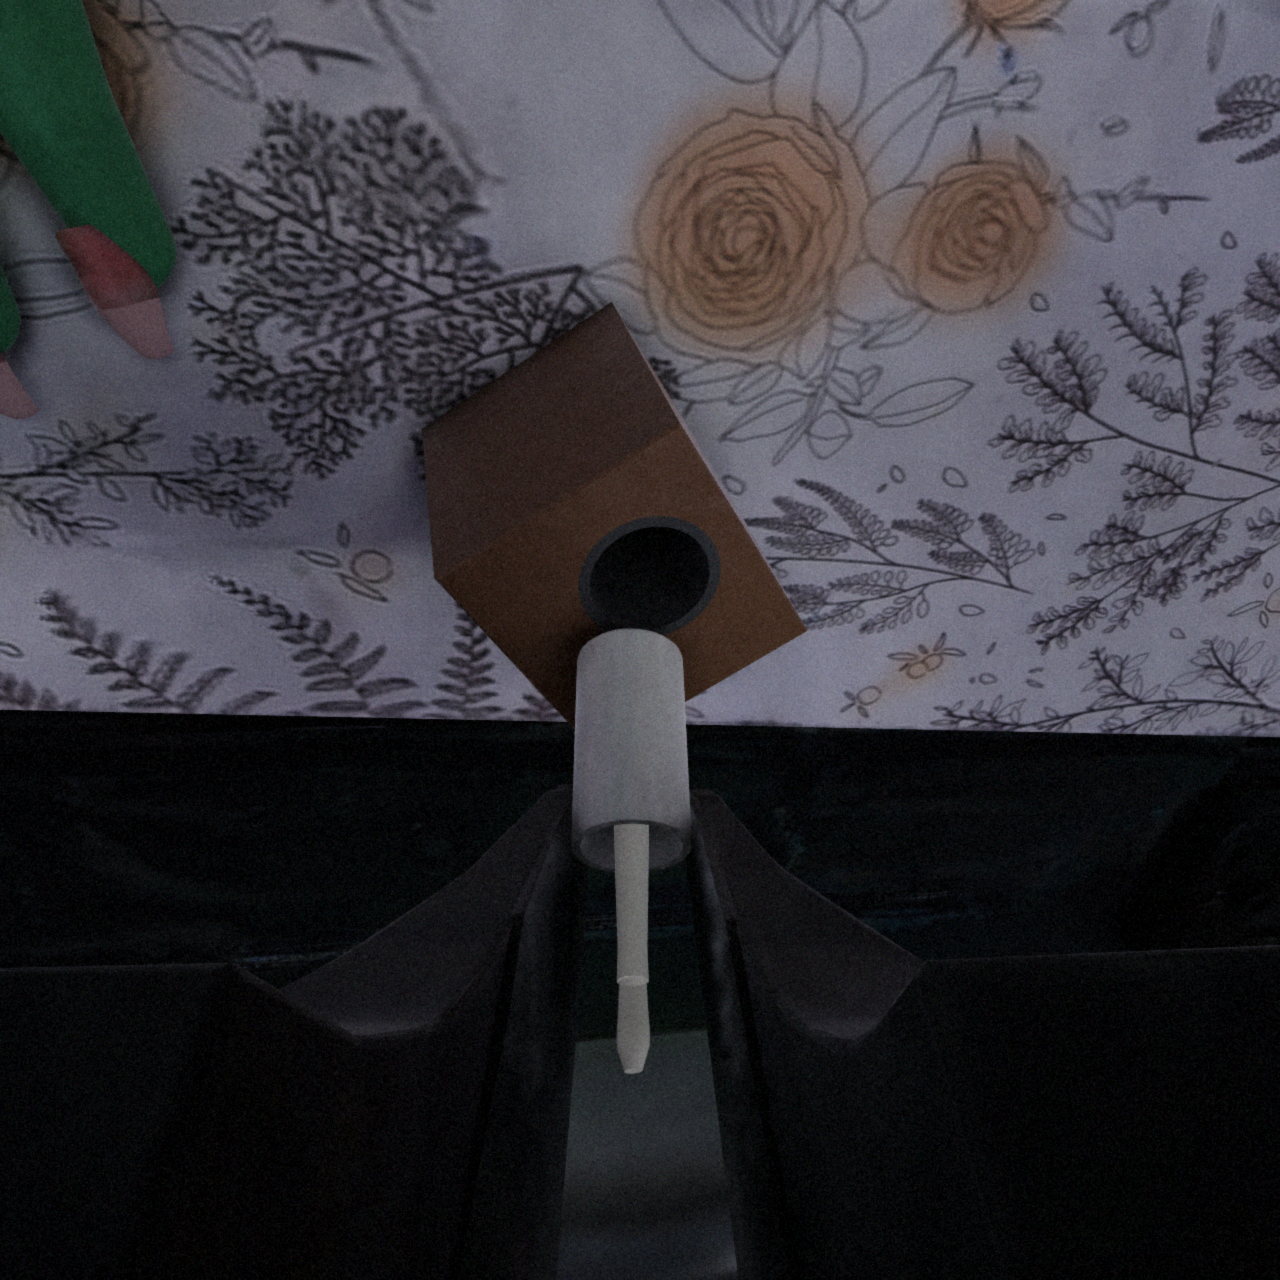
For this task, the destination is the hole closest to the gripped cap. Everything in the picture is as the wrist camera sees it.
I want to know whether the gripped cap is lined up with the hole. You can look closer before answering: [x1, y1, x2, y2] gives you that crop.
[280, 380, 1010, 1110]
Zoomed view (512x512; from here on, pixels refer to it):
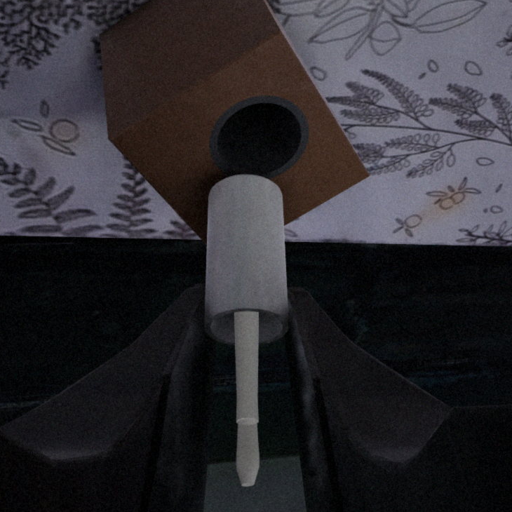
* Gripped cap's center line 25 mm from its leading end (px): (246, 301)
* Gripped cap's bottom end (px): (245, 194)
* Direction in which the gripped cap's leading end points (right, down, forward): [-0.01, -0.79, 0.62]
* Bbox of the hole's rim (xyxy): [217, 102, 300, 175]
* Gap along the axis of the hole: 5.9 mm

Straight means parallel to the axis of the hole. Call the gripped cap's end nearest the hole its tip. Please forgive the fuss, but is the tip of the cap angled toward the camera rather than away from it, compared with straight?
Yes

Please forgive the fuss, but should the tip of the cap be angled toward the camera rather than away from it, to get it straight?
No
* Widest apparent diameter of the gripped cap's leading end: 74 px
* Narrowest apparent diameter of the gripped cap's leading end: 44 px

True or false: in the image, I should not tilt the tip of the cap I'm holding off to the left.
False

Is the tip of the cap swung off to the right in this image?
Yes.

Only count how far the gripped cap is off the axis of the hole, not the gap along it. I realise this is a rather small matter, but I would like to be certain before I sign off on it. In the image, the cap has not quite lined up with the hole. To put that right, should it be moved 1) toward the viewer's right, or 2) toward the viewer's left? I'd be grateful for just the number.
1

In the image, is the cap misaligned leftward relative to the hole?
Yes

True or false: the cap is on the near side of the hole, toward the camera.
False

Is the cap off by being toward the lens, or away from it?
Away from the lens, 7.7 mm.
